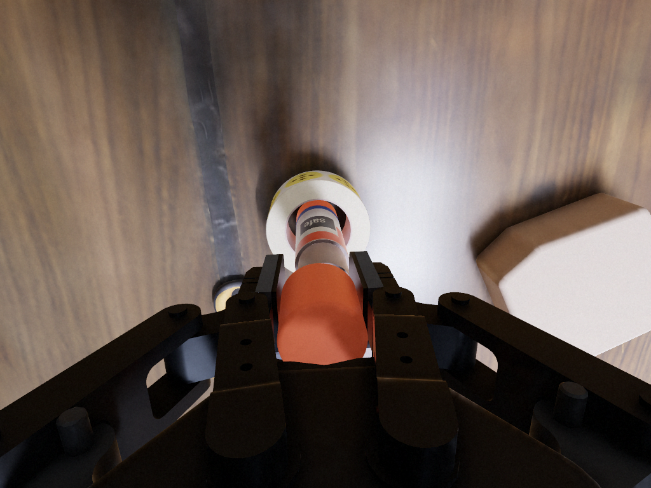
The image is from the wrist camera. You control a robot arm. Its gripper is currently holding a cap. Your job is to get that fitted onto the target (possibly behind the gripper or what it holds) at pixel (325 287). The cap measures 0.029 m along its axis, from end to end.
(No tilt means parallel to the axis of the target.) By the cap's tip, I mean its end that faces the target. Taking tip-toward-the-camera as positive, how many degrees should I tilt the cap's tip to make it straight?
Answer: 2 degrees
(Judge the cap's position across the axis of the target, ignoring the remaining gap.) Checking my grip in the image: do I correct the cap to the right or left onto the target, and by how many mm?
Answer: Right, 2.8 mm
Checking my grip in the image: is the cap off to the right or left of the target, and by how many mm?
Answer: Left, 2.8 mm
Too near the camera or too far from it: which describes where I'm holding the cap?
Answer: Too near the camera.
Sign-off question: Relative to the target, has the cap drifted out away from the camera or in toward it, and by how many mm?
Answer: In toward the camera, 12.1 mm
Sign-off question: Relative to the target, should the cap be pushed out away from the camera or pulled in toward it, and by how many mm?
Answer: Out away from the camera, 12.1 mm
